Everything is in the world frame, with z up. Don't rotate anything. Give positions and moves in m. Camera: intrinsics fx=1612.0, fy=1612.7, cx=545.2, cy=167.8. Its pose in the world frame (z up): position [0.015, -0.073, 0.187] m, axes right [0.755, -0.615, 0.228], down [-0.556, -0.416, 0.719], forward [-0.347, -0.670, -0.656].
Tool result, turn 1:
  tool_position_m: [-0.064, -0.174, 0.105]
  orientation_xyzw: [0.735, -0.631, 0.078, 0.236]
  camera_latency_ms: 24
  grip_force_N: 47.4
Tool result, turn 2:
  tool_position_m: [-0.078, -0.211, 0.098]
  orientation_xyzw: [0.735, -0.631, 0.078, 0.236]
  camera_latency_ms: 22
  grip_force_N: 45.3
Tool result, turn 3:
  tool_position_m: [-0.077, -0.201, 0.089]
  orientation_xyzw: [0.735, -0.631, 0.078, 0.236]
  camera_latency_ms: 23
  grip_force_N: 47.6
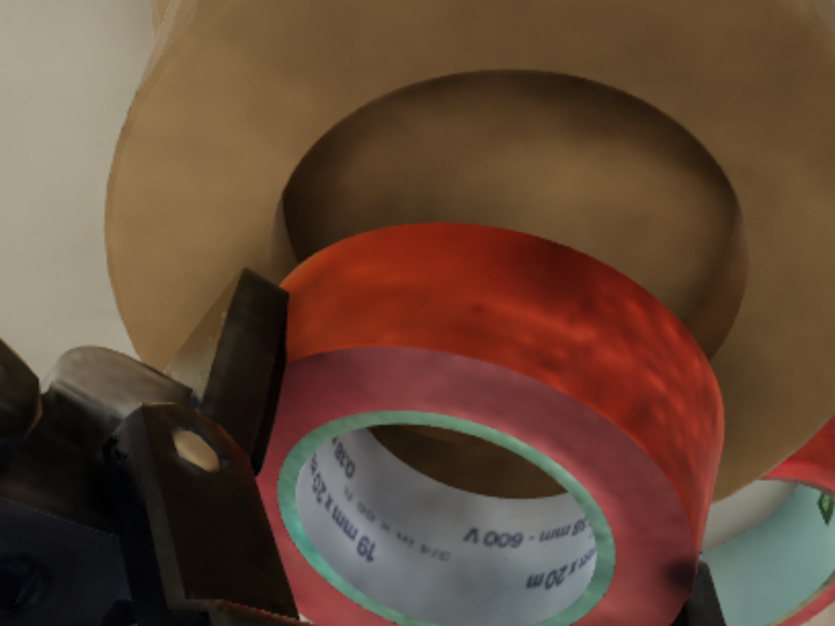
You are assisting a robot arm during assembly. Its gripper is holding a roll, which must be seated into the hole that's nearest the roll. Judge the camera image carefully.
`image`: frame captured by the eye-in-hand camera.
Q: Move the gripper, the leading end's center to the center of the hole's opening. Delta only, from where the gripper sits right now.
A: [0.009, 0.004, -0.010]
